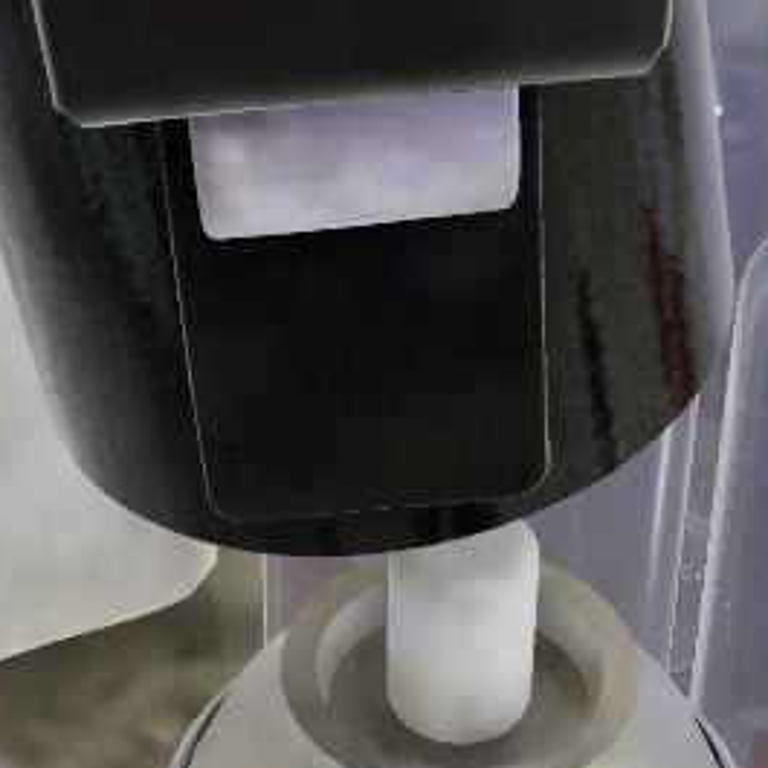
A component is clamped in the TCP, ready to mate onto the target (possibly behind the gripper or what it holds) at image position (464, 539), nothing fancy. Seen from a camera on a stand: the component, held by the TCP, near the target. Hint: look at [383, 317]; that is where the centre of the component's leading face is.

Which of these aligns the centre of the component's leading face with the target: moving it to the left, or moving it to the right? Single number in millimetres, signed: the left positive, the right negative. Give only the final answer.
-7
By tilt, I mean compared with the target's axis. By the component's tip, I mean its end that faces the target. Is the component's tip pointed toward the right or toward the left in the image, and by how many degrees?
Toward the right, 9.6°
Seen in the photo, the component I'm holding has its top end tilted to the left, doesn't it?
Yes
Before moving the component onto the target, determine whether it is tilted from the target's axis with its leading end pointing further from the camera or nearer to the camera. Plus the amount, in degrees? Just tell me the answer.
1.5 degrees further
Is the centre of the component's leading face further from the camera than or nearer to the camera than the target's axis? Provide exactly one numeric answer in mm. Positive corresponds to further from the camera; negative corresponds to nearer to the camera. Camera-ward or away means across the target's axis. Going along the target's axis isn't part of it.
2
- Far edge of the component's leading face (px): [390, 123]
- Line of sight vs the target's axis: 48.3 degrees
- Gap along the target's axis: 20 mm
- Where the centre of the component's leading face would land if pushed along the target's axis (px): [382, 519]
